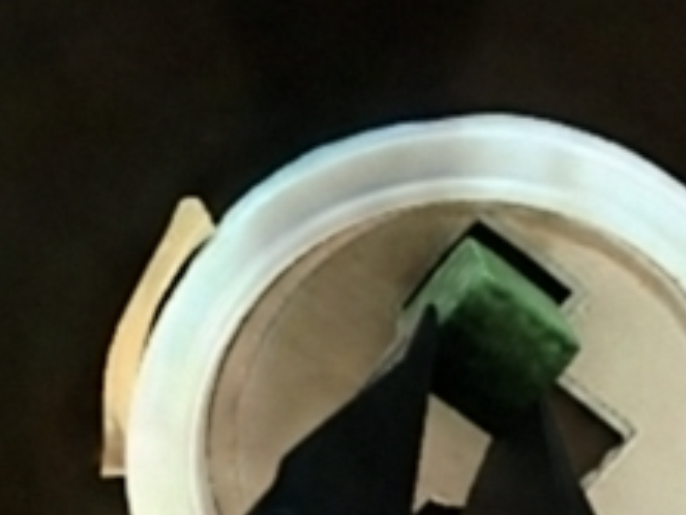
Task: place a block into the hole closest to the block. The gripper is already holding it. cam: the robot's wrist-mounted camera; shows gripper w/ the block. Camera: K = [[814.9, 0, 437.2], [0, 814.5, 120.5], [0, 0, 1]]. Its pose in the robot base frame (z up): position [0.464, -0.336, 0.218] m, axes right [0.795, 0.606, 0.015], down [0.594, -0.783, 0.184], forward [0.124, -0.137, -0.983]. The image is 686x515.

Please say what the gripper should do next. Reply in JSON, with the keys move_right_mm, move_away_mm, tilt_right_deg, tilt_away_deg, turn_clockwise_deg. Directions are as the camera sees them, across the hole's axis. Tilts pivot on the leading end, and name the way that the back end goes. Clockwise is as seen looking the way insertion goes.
{"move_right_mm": 5.1, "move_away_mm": -0.3, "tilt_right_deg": -4, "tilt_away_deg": 1, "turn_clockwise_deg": -2}

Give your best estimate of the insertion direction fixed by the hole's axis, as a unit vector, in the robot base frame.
[0.00, 0.00, -1.00]

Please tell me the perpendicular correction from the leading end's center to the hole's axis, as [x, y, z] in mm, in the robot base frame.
[3.2, 3.9, 0.0]

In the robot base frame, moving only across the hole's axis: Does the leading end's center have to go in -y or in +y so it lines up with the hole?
+y

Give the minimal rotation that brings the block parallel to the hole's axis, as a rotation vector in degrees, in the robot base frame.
[4, -2, 0]
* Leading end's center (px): (475, 310)
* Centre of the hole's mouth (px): (493, 300)
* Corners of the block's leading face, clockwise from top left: (467, 232), (556, 301), (483, 386), (394, 320)
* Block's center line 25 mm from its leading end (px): (490, 352)
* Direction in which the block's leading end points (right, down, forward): [-0.09, -0.15, 0.99]
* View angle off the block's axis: 23°
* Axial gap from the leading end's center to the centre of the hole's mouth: 4 mm
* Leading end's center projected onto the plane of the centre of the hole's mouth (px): (474, 304)
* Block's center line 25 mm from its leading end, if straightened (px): (482, 356)
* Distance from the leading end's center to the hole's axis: 5 mm
